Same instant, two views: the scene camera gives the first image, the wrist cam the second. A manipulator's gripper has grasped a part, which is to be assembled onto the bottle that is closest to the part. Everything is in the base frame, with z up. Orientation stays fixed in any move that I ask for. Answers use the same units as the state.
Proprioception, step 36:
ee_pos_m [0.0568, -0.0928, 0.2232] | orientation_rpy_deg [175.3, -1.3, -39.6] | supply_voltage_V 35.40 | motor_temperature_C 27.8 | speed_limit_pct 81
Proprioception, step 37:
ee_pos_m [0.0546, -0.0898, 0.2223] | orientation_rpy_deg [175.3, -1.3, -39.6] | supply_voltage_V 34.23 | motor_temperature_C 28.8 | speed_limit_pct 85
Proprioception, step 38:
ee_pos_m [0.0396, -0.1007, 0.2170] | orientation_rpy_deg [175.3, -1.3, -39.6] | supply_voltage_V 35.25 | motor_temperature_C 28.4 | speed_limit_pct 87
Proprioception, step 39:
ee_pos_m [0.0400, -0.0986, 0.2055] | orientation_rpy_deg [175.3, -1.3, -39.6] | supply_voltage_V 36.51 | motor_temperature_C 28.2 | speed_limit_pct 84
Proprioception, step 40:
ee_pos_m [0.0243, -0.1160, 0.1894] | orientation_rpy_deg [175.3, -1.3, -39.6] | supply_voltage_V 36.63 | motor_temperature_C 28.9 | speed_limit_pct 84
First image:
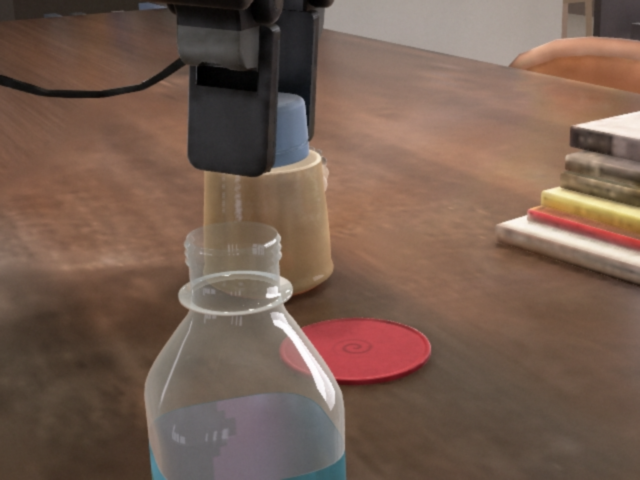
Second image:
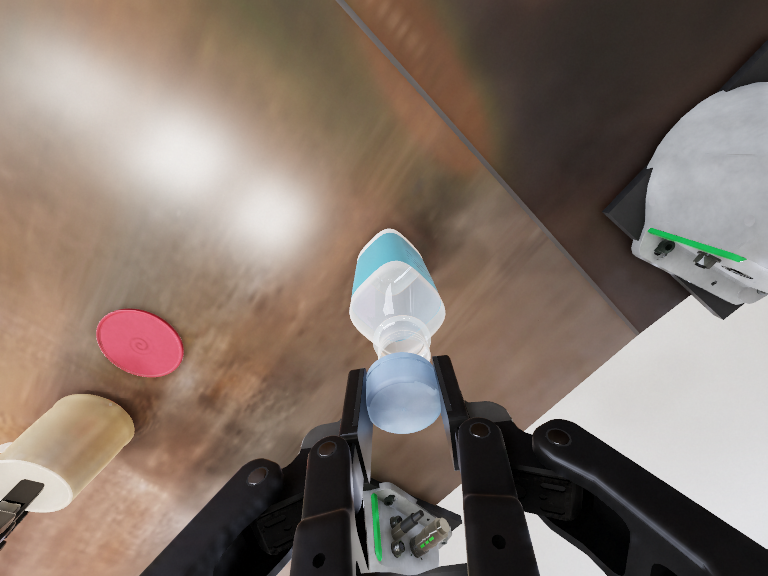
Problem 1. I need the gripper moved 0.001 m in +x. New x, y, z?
[0.0253, -0.1160, 0.1894]

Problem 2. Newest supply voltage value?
36.63 V

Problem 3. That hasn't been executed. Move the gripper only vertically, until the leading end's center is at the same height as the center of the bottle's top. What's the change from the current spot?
[0.0000, 0.0000, -0.0220]

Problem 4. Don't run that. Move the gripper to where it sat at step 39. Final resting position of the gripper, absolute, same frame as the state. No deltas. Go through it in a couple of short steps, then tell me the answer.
Now at [0.0243, -0.1160, 0.1894]
Move by [0.0157, 0.0174, 0.0161]
x: 0.0243 + 0.0157 = 0.0400
y: -0.1160 + 0.0174 = -0.0986
z: 0.1894 + 0.0161 = 0.2055
=> [0.0400, -0.0986, 0.2055]
